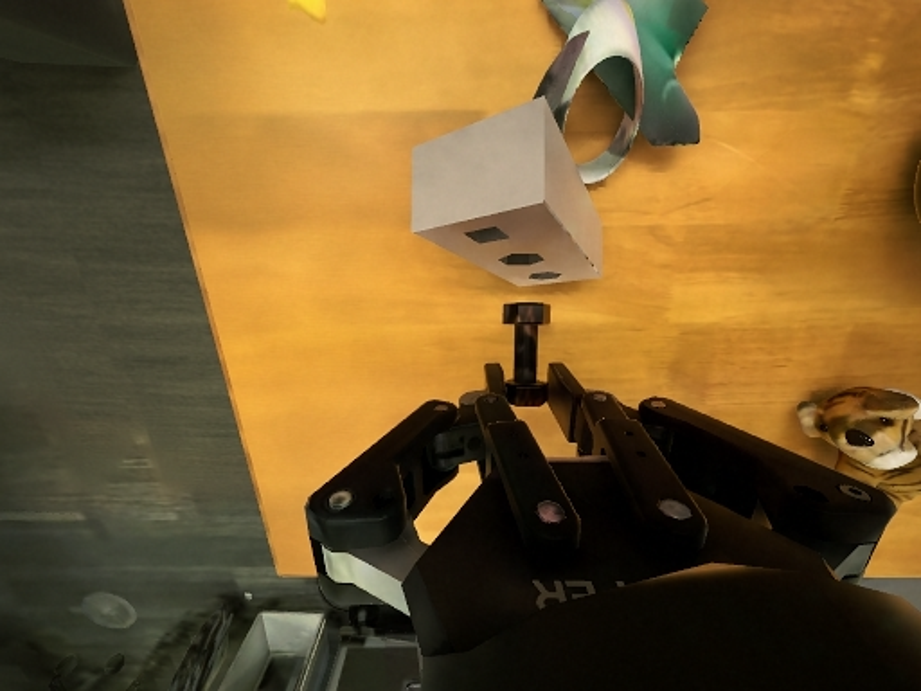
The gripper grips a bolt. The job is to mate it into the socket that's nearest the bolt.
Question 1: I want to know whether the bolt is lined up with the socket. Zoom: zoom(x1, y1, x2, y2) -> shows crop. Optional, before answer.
zoom(400, 180, 630, 410)
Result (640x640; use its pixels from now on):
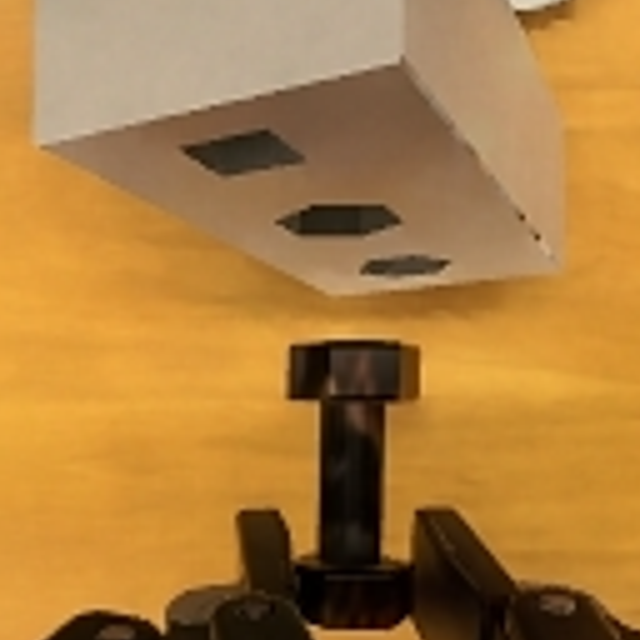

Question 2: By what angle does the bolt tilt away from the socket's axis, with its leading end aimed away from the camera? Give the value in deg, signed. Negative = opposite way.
-6

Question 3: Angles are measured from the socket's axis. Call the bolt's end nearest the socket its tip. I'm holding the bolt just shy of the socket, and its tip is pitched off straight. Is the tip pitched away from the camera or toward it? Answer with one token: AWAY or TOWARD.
TOWARD

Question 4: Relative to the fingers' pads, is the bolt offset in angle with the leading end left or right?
Right

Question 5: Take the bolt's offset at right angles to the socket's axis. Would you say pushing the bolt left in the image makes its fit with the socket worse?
No

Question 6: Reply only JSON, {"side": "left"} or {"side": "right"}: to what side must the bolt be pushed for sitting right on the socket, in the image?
{"side": "left"}

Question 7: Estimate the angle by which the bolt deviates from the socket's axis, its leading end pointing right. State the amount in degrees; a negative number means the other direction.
+1

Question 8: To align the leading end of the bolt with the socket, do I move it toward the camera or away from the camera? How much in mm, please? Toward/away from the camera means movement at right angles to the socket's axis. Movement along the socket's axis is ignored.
Unclear from this view: somewhere between 2.0 mm away and 16.0 mm away. I'd look again from closer, or from another side.
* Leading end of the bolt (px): [354, 341]
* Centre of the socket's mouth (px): [339, 221]
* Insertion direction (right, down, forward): [0.01, -1.00, 0.04]
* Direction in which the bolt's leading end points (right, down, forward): [0.01, -1.00, -0.08]
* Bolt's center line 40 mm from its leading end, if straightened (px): [354, 574]
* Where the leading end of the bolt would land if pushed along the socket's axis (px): [354, 209]
